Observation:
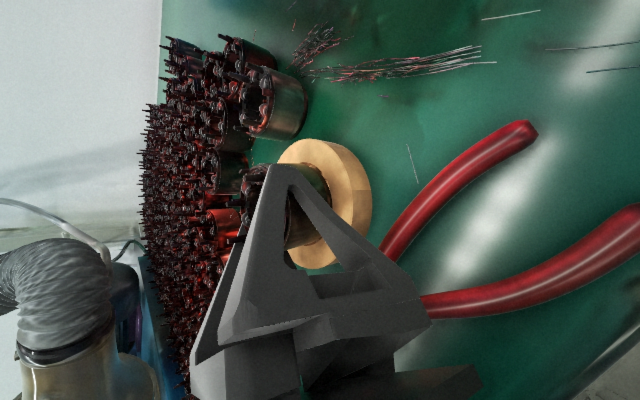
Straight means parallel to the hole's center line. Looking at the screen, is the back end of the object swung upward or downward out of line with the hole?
downward
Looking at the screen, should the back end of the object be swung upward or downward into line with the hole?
upward
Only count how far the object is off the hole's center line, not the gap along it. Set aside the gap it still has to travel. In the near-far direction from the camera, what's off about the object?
It's too near the camera.
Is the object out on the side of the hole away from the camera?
No
